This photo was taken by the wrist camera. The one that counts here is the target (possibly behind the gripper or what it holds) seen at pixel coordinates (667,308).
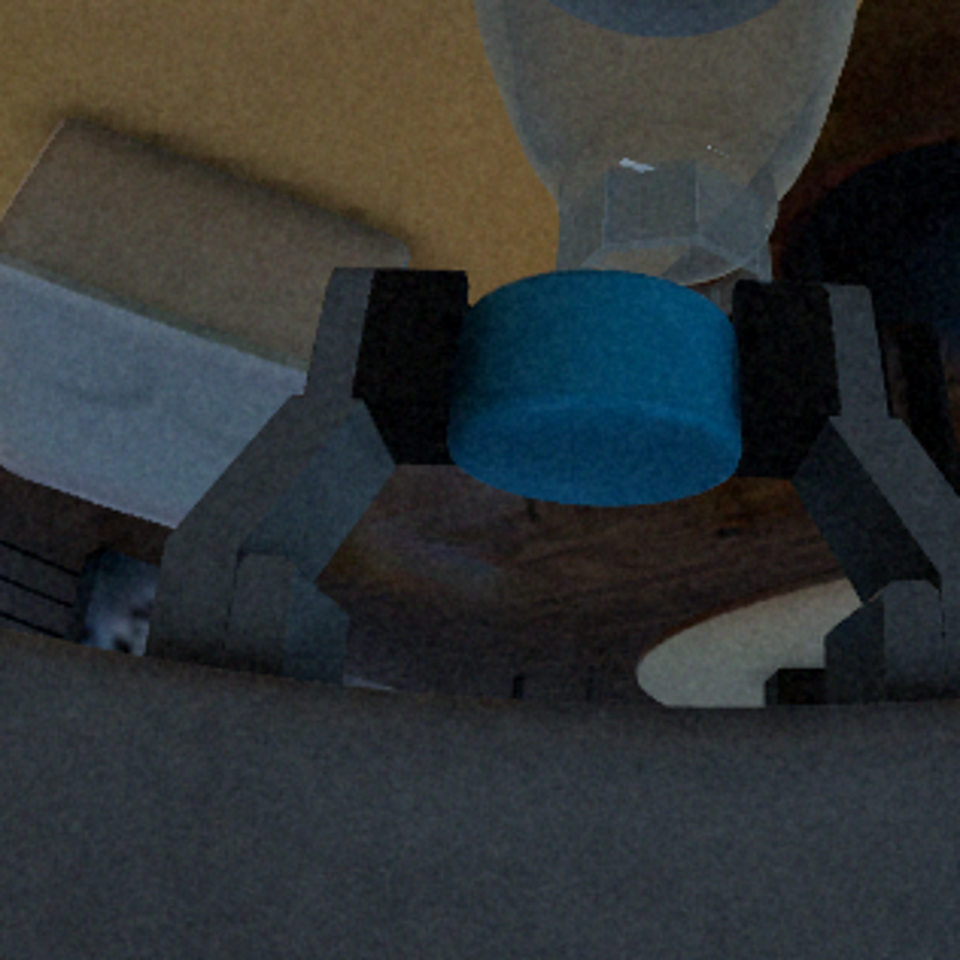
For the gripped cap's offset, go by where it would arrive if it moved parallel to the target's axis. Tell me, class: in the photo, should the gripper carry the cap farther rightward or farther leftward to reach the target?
It should carry it farther rightward.

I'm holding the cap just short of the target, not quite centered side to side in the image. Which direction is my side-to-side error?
Leftward.

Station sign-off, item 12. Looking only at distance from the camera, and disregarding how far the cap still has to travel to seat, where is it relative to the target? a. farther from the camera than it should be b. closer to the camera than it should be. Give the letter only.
a

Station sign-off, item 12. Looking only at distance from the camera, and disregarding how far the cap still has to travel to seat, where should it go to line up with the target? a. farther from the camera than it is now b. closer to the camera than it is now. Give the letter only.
b

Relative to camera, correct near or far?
Near

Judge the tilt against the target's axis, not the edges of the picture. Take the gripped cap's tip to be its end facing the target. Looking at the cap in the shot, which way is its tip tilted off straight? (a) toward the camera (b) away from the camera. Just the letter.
a

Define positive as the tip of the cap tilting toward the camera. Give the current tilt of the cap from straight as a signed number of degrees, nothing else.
7

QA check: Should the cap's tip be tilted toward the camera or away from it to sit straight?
The tip should be tilted 7° away from the camera.
